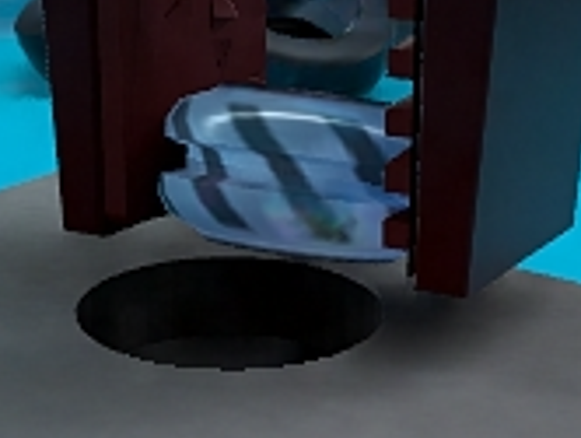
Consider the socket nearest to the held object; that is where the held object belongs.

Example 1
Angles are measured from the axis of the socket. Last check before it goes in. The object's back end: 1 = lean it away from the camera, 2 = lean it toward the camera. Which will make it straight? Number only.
2

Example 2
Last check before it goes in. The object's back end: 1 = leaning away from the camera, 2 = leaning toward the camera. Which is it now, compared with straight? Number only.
1

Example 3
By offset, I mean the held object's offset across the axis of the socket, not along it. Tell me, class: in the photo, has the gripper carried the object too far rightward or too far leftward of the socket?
It has carried it too far rightward.

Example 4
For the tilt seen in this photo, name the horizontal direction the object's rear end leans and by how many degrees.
Right, 7°

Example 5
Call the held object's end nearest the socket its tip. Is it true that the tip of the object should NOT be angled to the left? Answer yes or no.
yes

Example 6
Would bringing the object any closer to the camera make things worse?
No

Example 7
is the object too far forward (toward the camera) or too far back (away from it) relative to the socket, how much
too far back, 1.6 mm

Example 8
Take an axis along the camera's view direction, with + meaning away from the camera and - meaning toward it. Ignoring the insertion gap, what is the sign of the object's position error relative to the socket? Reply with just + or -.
+
